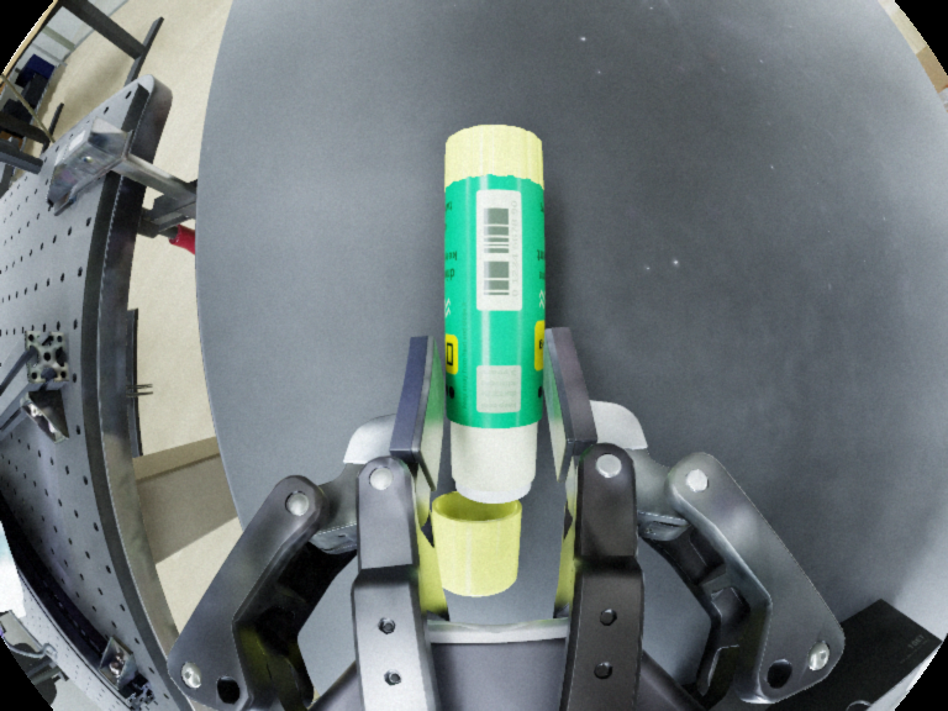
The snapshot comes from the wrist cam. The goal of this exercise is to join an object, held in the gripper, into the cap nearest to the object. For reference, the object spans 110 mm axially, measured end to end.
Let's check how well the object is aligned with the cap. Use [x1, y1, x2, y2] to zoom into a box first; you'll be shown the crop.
[290, 180, 730, 620]
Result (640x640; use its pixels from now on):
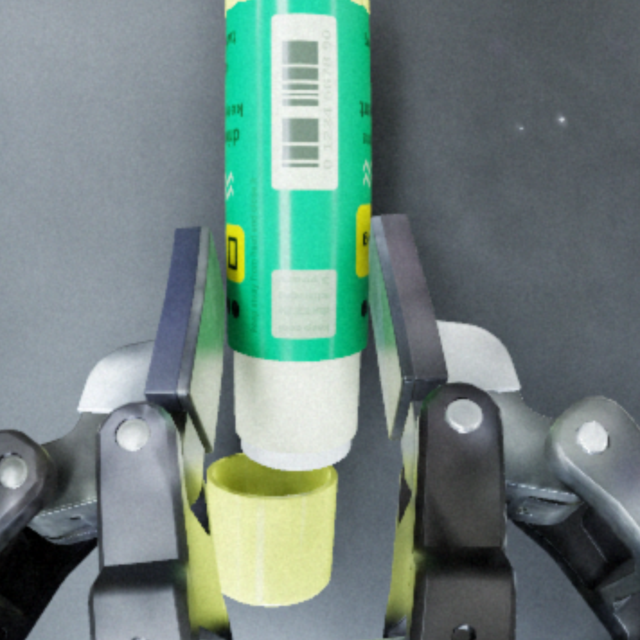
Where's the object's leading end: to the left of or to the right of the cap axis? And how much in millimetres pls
Right, 5.4 mm
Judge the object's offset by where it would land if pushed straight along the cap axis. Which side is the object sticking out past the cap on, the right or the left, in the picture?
right
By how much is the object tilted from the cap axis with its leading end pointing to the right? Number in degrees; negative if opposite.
1
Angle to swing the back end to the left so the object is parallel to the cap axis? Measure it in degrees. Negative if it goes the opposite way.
-1
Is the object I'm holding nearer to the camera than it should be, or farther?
It's nearer than it should be.
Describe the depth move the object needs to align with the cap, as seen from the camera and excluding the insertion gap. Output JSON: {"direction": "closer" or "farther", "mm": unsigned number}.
{"direction": "farther", "mm": 3.1}
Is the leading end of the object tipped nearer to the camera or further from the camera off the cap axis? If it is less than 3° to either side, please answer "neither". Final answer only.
Further
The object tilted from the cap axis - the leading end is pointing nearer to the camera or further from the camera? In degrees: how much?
Further, 7°
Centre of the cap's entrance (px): (271,472)
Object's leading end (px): (295,445)
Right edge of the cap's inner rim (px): (331,472)
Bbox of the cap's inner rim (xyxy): [212, 452, 329, 496]
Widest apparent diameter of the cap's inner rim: 117 px
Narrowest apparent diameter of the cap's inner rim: 43 px
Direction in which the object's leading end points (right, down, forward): [0.00, 0.99, 0.12]
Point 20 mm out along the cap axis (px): (273,391)
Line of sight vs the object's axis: 63°
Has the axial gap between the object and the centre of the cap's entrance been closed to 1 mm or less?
No
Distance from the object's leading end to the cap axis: 6.2 mm
